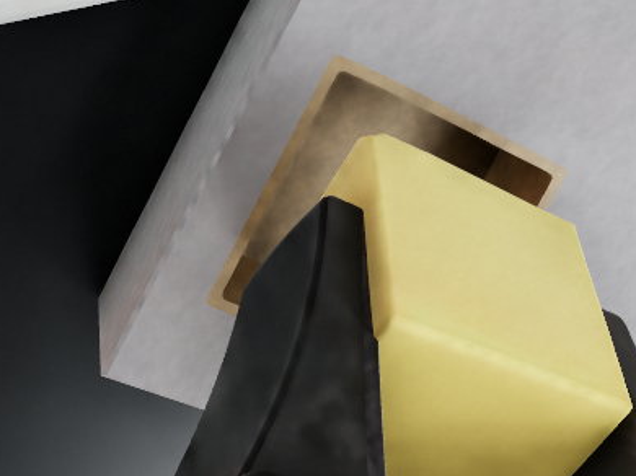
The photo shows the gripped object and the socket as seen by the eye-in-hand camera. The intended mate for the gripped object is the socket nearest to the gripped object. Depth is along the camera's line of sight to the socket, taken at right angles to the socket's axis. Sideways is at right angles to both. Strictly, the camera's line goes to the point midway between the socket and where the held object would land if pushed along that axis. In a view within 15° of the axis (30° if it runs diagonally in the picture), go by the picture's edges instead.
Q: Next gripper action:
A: Tilt the gripped object's tail end 13.4° to the right and 9.6° toward the viewer, pivoting on its leading end. Then push it straight in.
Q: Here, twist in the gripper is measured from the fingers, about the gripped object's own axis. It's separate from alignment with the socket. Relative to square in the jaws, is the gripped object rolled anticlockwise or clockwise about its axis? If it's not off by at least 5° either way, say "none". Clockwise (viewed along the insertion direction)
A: none
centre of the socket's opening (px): (390, 236)
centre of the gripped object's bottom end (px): (409, 263)
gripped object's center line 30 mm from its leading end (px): (435, 423)
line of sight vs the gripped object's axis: 40.4°
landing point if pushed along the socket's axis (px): (390, 230)
